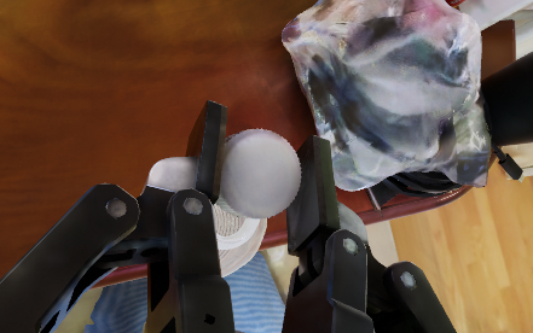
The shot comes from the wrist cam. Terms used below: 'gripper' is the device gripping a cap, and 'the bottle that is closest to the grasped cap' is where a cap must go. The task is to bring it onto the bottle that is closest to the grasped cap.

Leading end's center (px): [246, 175]
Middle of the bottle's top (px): [231, 209]
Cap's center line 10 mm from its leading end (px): [255, 173]
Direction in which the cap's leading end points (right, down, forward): [-0.29, 0.08, 0.95]
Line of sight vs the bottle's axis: 14.7 deg
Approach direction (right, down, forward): [-0.27, 0.18, 0.95]
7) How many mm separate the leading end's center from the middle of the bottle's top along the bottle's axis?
Can't tell exactly from nearly end-on: about 6 to 25 mm. A look from the side would help.
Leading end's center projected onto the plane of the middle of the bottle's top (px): [231, 182]
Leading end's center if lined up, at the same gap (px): [247, 205]
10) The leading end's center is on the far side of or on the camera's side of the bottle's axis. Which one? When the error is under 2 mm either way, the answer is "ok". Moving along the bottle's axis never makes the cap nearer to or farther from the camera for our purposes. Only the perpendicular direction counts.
Far side
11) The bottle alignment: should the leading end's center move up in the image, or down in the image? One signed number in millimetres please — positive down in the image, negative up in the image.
9.9
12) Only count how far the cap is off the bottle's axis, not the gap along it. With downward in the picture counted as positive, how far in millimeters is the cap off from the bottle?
-9.9 mm
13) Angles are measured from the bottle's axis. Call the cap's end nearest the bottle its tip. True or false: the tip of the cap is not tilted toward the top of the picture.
False
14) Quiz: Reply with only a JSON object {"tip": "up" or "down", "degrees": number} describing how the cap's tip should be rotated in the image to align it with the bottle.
{"tip": "down", "degrees": 5.4}
